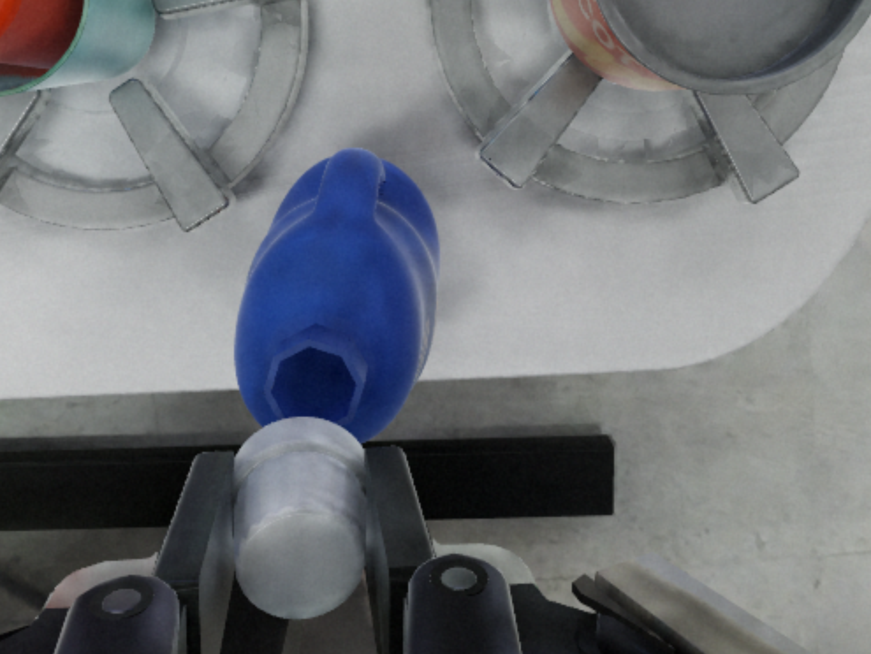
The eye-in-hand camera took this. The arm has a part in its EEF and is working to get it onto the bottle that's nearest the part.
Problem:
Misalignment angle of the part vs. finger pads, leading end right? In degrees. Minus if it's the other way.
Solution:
-0.6

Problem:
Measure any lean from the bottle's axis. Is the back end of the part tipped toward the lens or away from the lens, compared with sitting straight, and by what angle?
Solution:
Away from the lens, 2.1°

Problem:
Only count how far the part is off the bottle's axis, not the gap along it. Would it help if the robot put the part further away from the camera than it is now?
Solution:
No

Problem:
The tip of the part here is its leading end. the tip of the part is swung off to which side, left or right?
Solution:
left
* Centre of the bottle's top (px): (314, 389)
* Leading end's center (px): (300, 480)
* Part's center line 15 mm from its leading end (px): (300, 531)
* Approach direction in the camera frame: [0.01, -0.13, 0.99]
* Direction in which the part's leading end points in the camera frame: [-0.11, -0.21, 0.97]
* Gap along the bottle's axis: 0.016 m
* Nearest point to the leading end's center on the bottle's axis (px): (303, 421)
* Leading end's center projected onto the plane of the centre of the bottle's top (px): (311, 442)
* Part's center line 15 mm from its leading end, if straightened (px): (288, 524)
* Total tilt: 8.5°
